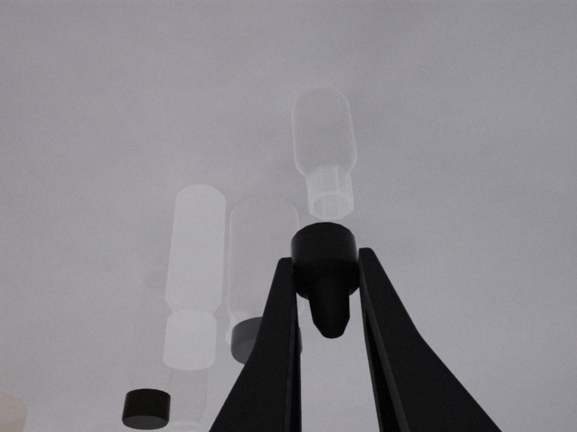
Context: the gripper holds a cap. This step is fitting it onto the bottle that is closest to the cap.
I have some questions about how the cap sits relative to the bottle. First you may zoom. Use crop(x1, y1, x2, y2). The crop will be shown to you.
crop(150, 160, 420, 430)
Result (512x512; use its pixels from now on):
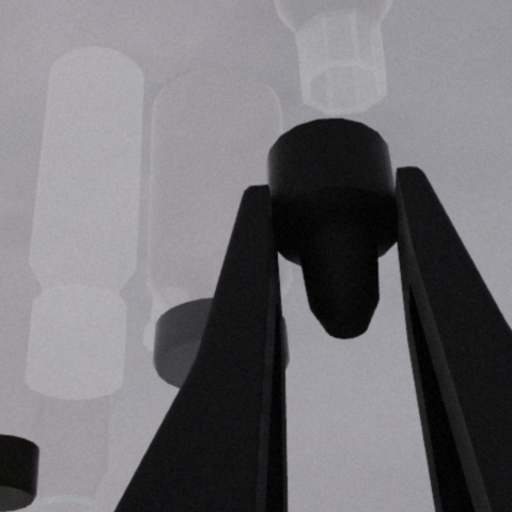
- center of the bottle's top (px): (343, 88)
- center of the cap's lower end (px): (328, 161)
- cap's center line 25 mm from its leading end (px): (341, 300)
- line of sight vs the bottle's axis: 51.1°
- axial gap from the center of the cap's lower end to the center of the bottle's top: 13 mm
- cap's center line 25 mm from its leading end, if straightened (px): (342, 314)
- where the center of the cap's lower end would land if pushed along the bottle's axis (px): (321, 92)
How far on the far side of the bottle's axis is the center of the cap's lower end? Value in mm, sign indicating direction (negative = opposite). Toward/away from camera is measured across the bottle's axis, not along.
0
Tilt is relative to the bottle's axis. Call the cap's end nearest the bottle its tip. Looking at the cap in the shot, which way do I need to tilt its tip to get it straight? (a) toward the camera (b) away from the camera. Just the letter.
a
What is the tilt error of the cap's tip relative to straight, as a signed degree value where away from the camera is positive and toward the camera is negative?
+8.2°
